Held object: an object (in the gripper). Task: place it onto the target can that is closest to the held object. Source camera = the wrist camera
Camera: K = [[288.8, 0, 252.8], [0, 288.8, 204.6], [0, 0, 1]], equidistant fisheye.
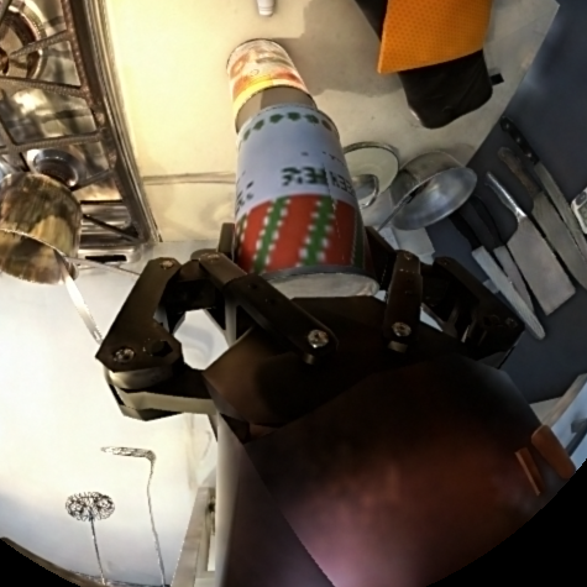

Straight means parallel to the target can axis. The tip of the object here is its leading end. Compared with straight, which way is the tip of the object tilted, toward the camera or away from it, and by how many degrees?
Away from the camera, 3°
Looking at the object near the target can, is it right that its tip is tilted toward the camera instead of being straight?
No
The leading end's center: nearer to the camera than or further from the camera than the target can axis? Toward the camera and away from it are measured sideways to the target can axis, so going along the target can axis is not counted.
nearer
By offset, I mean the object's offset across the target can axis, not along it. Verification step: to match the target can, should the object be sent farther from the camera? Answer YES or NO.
YES
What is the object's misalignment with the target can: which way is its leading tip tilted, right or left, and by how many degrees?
Right, 7 degrees
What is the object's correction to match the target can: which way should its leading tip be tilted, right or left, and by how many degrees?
Left, 7 degrees
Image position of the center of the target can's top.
[277, 122]
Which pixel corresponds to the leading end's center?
[288, 145]
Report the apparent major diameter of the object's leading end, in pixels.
103 px
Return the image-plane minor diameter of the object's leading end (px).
77 px
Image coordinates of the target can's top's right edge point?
[318, 109]
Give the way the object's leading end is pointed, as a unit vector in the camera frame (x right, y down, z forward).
[0.00, -0.80, 0.60]
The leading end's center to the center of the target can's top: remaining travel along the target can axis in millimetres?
48.9 mm
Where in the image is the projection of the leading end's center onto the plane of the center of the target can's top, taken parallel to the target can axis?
[275, 107]
